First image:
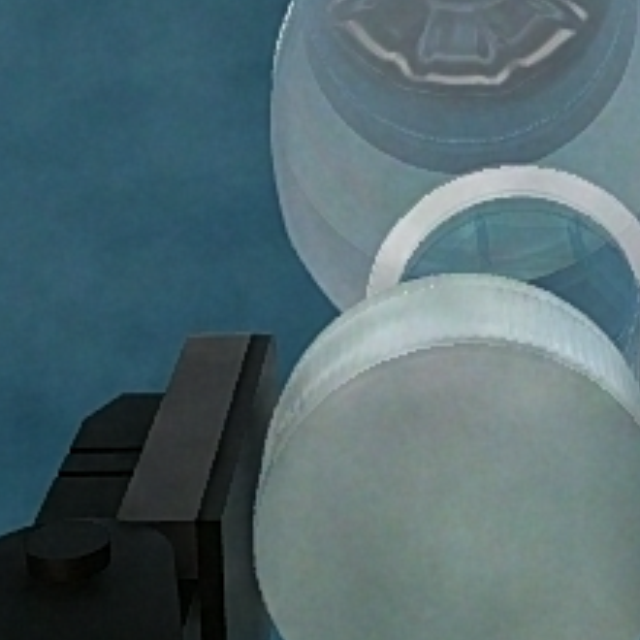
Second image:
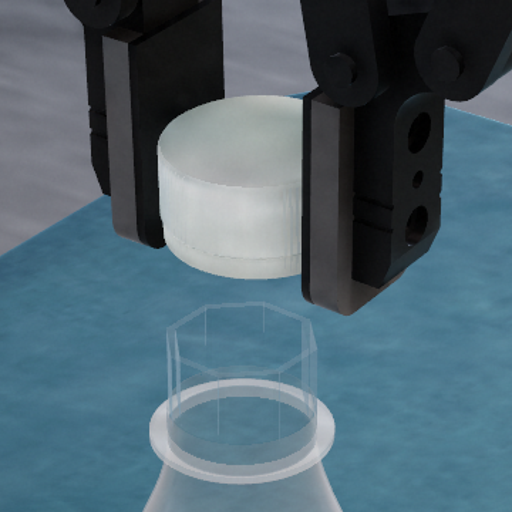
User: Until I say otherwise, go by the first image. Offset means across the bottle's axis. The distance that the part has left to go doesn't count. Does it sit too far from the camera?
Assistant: No.

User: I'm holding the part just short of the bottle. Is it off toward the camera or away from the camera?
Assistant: It's off toward the camera.

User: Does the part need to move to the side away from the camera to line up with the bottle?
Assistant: Yes

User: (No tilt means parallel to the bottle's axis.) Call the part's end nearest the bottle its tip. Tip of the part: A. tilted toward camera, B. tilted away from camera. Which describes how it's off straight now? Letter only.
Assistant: B

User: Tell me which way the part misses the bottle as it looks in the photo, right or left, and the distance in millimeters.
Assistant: Left, 6 millimeters

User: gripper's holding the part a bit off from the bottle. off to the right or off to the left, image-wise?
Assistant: to the left
